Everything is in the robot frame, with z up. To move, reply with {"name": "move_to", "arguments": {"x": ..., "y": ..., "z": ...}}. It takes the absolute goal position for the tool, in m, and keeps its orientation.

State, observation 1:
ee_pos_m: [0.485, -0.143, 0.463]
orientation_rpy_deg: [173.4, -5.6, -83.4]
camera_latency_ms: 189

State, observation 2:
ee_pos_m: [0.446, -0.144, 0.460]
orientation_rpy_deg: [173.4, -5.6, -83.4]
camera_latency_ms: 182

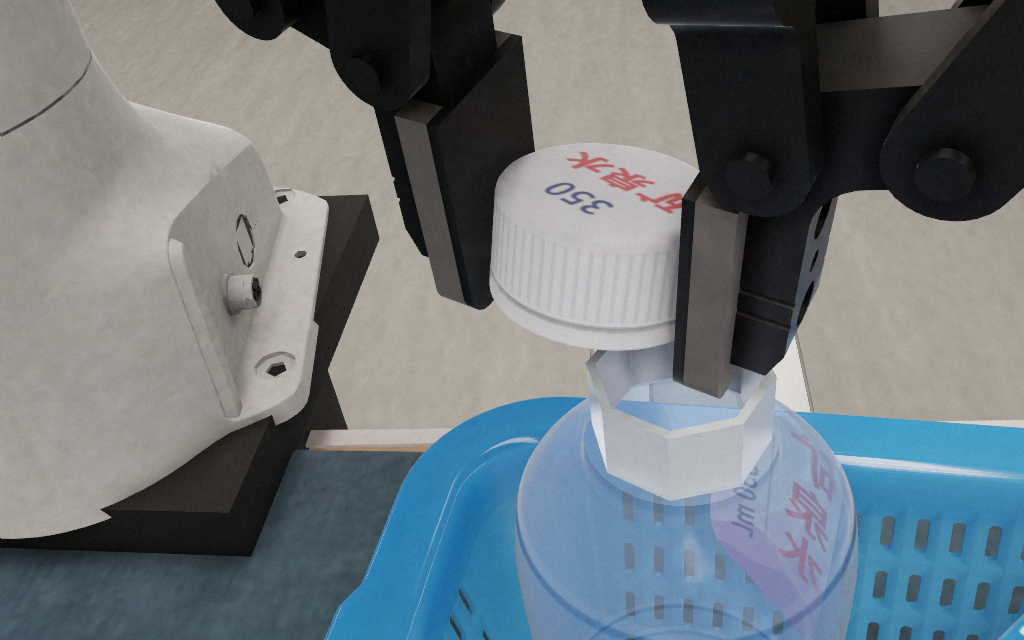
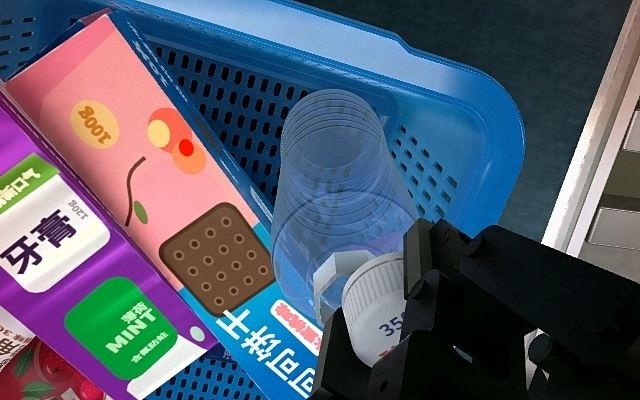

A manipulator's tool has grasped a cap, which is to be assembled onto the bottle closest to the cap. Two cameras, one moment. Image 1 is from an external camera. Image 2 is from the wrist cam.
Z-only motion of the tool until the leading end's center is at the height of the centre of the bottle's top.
{"name": "move_to", "arguments": {"x": 0.446, "y": -0.144, "z": 0.452}}
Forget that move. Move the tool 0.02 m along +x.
{"name": "move_to", "arguments": {"x": 0.466, "y": -0.144, "z": 0.460}}
